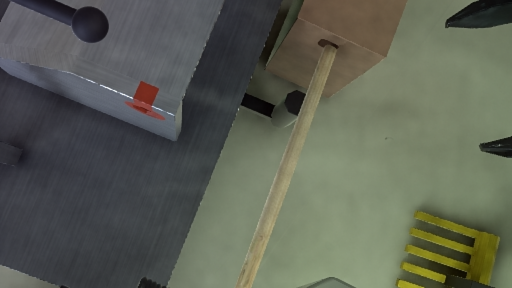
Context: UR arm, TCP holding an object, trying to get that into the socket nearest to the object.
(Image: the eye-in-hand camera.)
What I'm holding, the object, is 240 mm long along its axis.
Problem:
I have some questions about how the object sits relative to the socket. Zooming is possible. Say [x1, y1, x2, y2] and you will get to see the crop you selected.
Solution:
[290, 0, 390, 100]
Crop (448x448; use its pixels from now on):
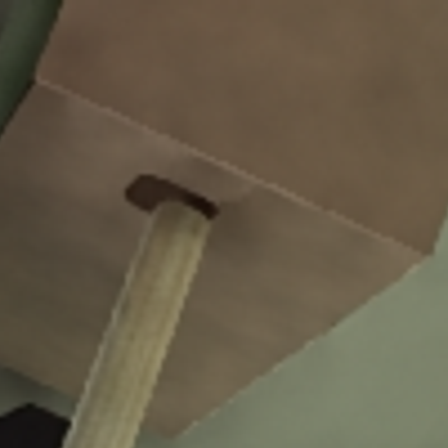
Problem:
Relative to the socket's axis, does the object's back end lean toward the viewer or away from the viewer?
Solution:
toward
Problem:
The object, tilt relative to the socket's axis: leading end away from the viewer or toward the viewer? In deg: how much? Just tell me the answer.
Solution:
away, 24°
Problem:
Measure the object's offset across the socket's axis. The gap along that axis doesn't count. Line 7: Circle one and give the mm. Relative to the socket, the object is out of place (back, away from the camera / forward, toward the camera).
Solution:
Forward, toward the camera, 4 mm
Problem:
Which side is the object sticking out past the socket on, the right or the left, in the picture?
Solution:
right
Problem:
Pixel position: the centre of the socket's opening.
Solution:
(170, 202)
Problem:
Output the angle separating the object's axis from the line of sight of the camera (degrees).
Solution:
43°
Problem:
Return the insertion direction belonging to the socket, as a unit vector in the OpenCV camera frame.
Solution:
[0.37, -0.91, 0.17]
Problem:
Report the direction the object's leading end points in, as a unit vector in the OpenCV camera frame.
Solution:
[0.32, -0.76, 0.56]
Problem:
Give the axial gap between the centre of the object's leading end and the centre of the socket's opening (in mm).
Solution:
4 mm
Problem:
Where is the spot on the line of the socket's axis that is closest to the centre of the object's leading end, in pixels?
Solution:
(160, 227)
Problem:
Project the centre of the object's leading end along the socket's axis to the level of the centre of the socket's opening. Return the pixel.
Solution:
(189, 197)
